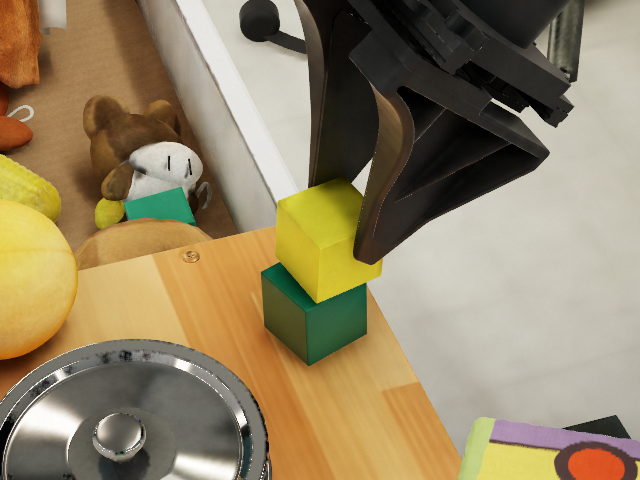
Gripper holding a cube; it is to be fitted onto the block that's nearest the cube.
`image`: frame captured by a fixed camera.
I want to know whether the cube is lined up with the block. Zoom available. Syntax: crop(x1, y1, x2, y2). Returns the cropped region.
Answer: crop(200, 130, 460, 390)
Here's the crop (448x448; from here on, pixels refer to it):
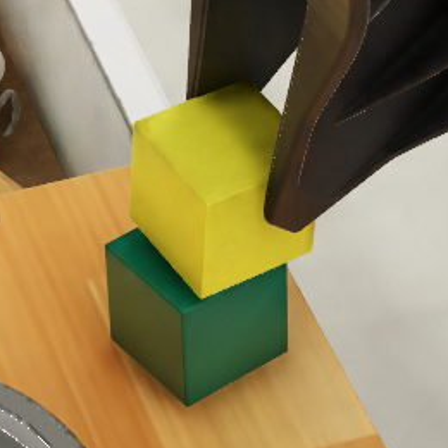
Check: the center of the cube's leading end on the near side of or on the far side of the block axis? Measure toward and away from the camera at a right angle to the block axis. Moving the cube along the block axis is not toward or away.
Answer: far side
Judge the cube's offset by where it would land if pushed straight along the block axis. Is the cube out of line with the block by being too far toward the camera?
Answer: No
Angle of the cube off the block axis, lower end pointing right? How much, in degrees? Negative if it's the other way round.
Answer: -4
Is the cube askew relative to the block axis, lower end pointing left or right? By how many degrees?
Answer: left, 4°
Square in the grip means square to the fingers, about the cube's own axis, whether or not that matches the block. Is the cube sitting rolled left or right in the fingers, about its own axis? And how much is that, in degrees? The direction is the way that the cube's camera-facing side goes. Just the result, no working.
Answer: right, 1°
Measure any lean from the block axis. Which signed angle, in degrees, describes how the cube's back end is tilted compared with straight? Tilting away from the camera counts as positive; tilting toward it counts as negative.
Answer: -3°
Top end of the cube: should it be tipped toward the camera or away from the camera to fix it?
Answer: away
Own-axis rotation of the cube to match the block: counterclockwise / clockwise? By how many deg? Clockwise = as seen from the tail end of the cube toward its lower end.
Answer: counterclockwise, 4°
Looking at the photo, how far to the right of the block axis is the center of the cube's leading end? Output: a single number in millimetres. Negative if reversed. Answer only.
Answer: 5.7
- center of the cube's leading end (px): (220, 234)
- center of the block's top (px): (195, 249)
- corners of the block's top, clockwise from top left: (102, 242), (208, 187), (289, 256), (181, 313)
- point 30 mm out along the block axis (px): (191, 144)
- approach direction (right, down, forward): [0.02, 0.76, 0.65]
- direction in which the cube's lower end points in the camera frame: [-0.05, 0.72, 0.69]
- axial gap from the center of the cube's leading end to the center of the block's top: 2.0 mm
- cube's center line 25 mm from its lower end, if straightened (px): (218, 147)
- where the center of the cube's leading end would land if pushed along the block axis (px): (220, 241)
